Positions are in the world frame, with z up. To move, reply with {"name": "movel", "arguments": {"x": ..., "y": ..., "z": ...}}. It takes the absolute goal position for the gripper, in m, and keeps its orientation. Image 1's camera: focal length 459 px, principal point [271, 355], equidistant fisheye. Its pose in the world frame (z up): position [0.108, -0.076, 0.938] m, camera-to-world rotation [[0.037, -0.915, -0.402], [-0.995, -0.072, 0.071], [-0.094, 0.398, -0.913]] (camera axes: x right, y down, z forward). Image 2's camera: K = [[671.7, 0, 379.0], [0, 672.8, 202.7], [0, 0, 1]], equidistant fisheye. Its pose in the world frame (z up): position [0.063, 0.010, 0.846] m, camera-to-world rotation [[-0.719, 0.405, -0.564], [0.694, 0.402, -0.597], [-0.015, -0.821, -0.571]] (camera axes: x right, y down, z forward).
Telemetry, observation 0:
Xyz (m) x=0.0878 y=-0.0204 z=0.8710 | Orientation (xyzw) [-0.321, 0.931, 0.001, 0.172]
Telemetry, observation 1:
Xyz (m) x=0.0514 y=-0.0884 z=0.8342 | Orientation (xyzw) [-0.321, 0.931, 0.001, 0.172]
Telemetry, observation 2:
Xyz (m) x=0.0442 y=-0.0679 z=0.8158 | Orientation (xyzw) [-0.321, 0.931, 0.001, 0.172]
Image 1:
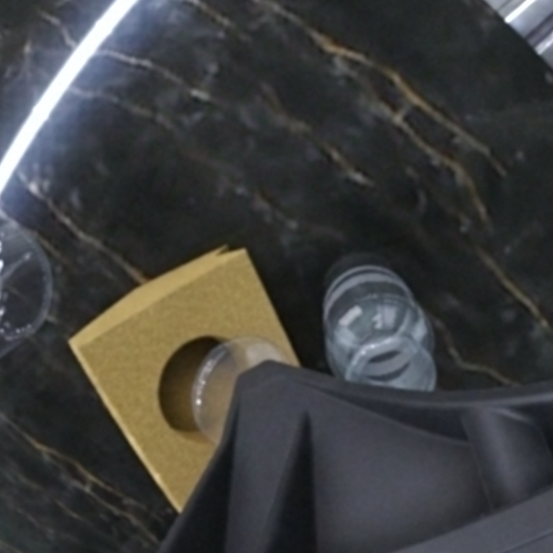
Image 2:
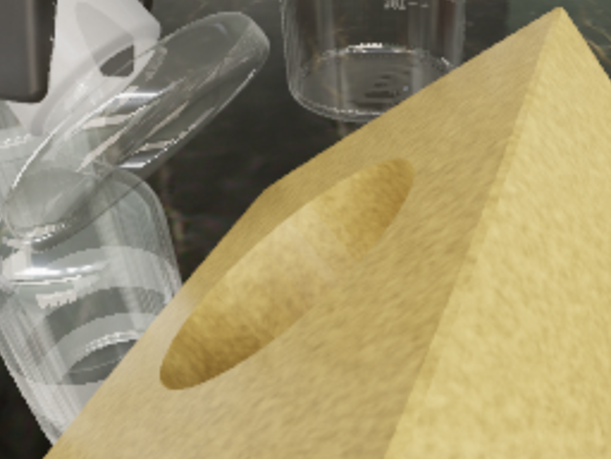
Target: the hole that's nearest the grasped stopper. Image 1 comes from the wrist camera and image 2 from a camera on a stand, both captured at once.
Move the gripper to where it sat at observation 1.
{"name": "movel", "arguments": {"x": 0.0514, "y": -0.0884, "z": 0.8342}}

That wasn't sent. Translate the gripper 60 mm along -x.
{"name": "movel", "arguments": {"x": -0.0158, "y": -0.0679, "z": 0.8158}}

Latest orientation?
[-0.321, 0.931, 0.001, 0.172]

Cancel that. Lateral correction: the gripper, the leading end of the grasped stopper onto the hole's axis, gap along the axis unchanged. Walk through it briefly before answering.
Now at x=0.0442 y=-0.0679 z=0.8158
Move by x=-0.0015 y=0.0022 z=0.0021
x: 0.0442 - 0.0015 = 0.0427
y: -0.0679 + 0.0022 = -0.0657
z: 0.8158 + 0.0021 = 0.8179
Final answer: {"name": "movel", "arguments": {"x": 0.0427, "y": -0.0657, "z": 0.8179}}
